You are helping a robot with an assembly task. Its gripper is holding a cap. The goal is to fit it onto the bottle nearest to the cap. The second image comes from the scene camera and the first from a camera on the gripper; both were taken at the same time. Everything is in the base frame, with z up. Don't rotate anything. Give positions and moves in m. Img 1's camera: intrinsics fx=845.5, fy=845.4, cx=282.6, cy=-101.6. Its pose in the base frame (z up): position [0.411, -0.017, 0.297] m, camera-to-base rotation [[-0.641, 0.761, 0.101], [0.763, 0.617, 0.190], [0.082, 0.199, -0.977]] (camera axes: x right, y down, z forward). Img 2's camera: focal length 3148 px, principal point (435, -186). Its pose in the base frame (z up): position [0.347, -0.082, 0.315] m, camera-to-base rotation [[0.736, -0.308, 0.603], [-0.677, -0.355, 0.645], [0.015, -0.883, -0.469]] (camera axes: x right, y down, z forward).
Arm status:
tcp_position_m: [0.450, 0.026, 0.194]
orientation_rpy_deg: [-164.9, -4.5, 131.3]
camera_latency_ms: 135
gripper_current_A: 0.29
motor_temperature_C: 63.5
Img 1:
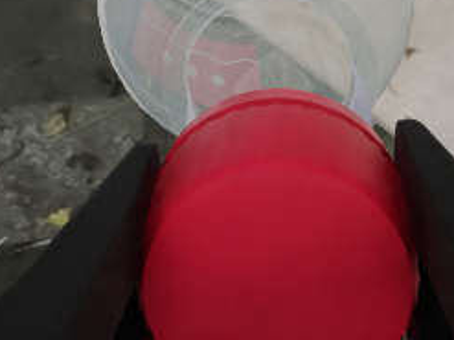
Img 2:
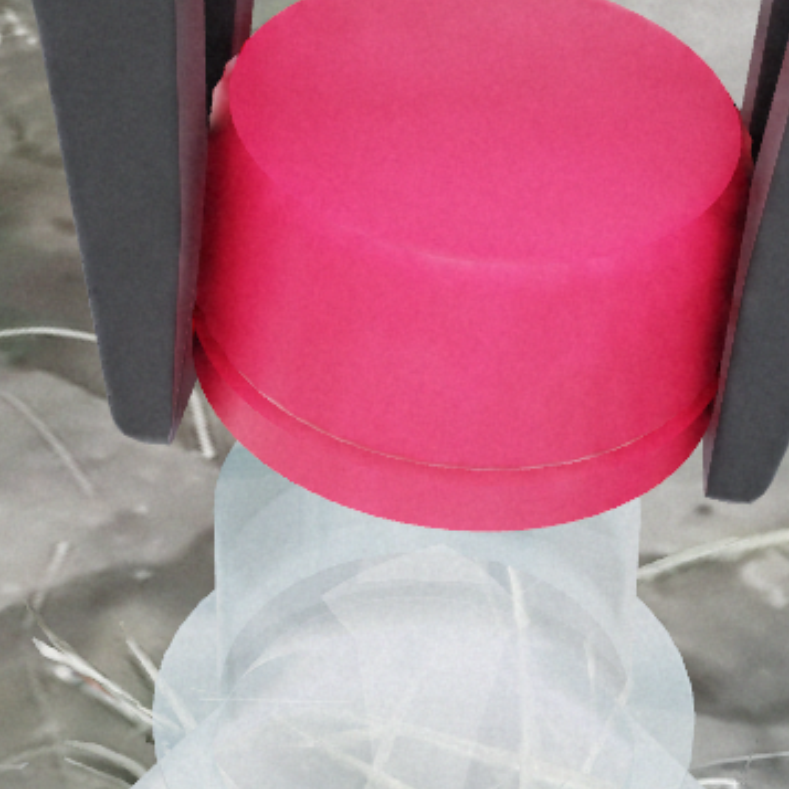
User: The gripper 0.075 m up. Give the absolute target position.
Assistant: [0.450, 0.026, 0.269]
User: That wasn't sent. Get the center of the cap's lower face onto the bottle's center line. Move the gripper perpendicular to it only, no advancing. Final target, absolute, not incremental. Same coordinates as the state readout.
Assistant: [0.444, 0.022, 0.194]
